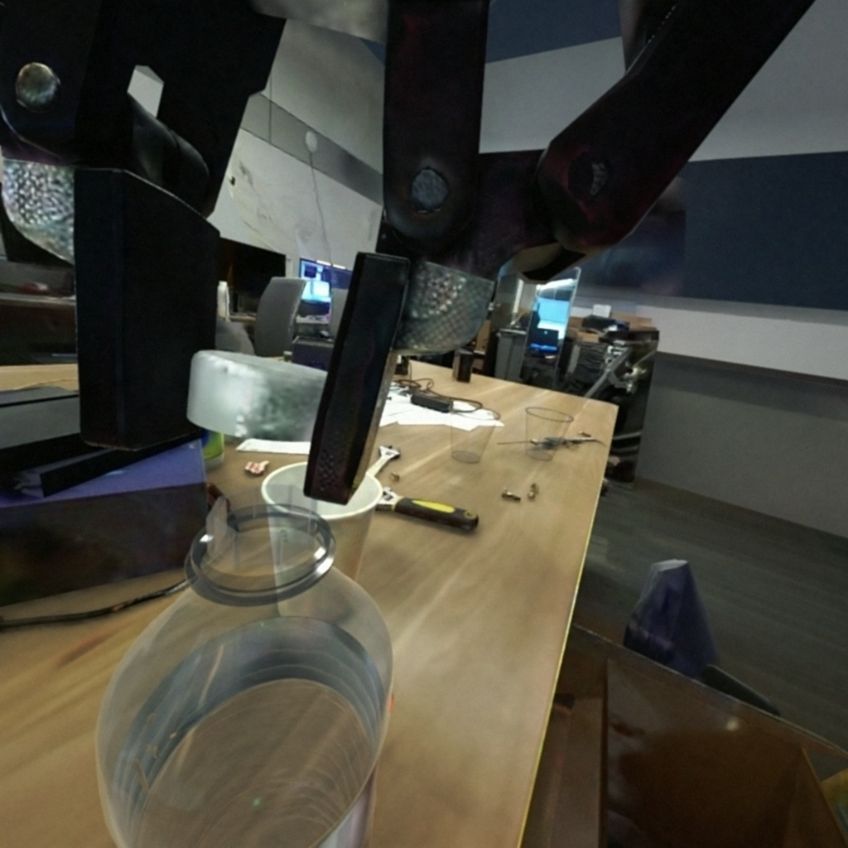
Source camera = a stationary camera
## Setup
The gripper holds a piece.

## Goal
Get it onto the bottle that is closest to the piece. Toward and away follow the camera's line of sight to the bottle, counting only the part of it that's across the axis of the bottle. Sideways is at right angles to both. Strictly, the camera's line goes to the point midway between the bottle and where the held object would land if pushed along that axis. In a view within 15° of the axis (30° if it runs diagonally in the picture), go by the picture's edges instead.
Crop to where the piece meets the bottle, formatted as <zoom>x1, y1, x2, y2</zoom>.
<zoom>130, 250, 450, 570</zoom>
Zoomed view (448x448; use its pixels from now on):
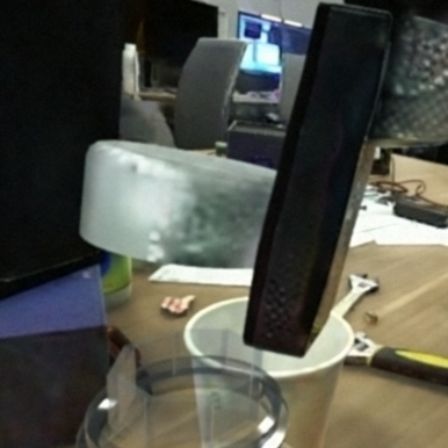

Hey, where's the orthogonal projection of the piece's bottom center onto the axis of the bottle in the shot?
[193, 241]

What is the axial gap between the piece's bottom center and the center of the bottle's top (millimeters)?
18.4

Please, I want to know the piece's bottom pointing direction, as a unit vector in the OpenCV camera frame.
[-0.21, 0.97, 0.15]

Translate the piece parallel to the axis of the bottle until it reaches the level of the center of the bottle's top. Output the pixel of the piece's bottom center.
[189, 360]

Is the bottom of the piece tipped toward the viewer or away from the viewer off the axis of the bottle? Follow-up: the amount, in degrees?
6° toward

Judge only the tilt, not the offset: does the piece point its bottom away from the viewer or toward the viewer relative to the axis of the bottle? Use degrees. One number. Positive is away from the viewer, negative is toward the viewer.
-6

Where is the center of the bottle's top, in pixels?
[191, 360]

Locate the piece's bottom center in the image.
[191, 241]

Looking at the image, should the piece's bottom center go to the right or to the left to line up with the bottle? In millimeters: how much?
0.3 mm right

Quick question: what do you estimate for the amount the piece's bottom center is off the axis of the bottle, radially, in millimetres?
0.3
